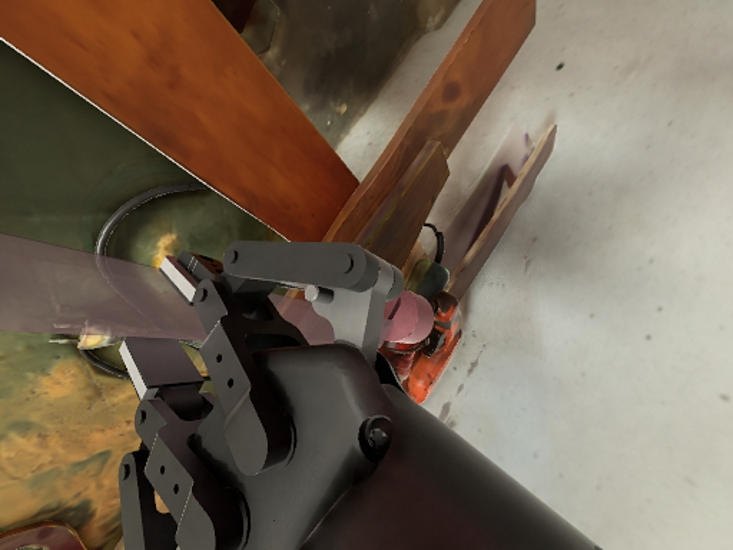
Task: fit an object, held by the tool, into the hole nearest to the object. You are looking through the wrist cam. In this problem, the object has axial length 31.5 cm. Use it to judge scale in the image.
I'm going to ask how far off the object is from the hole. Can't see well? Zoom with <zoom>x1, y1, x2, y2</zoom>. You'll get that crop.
<zoom>280, 270, 430, 420</zoom>
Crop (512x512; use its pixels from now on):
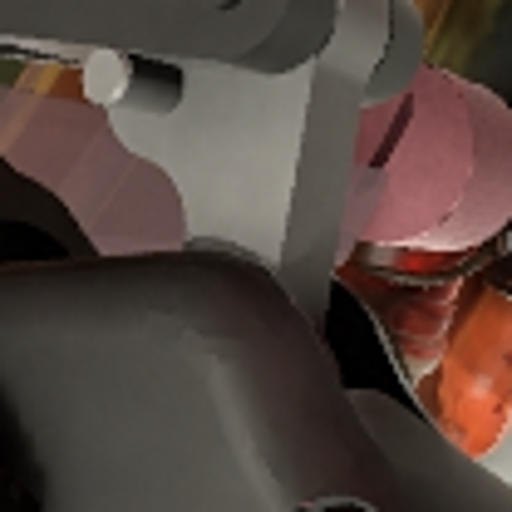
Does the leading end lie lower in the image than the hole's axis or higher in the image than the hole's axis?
lower
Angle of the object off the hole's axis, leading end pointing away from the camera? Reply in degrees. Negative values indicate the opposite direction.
1
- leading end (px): (365, 220)
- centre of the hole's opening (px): (386, 147)
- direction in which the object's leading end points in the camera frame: [0.54, 0.23, 0.81]
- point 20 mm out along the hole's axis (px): (355, 139)
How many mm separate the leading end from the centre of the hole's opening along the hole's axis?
Can't tell exactly from this far: about 0 to 20 mm. A closer look would help.
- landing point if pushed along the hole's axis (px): (366, 220)
